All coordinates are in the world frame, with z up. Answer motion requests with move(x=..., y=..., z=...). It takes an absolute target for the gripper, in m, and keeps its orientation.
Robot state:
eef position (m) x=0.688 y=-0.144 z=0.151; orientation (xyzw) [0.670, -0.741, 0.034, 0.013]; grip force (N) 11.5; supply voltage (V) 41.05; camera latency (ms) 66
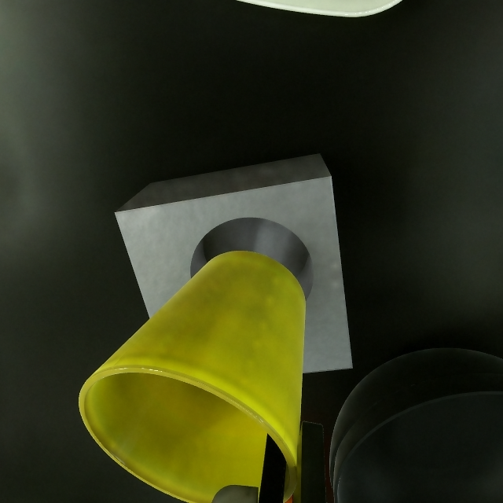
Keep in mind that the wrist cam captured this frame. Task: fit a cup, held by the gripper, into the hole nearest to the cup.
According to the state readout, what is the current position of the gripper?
x=0.688 y=-0.144 z=0.151
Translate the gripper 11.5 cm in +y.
move(x=0.688, y=-0.029, z=0.151)
